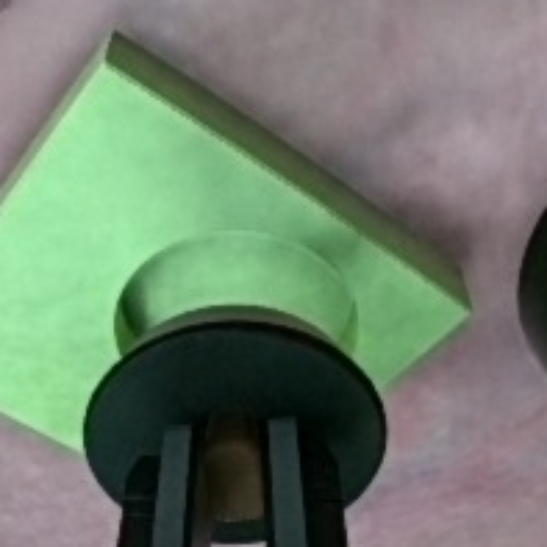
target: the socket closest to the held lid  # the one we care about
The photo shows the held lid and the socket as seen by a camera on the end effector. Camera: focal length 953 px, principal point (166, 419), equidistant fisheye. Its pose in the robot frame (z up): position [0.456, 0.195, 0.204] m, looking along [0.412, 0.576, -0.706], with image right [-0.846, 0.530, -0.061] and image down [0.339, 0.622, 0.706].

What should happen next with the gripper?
Shift the held lid 16.4 mm away from the camera. Then slide it straight in.

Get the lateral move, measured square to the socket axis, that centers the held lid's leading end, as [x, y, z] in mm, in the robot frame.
[8.0, 14.3, 0.0]

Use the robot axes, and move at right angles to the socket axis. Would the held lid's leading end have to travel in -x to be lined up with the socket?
no

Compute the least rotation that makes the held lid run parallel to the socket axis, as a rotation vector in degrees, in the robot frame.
[-1, 2, 0]

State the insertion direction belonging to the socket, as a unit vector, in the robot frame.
[0.00, 0.00, -1.00]

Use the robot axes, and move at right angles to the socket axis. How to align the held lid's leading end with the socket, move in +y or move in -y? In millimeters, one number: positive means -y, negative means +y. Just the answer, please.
-14.3

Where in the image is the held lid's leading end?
(234, 402)

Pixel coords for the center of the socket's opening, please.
(236, 333)

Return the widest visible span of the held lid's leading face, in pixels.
247 px

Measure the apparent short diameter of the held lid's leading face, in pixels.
183 px

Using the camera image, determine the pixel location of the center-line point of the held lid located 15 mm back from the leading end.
(235, 453)

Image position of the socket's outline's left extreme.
(113, 332)

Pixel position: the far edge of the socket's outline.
(235, 420)

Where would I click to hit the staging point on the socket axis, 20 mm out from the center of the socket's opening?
(235, 387)

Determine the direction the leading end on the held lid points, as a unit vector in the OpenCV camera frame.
[0.04, -0.68, 0.73]

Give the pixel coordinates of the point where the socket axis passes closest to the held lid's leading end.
(234, 455)

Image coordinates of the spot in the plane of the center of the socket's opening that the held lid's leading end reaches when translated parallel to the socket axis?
(236, 280)

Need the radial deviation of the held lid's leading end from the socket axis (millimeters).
16.4 mm
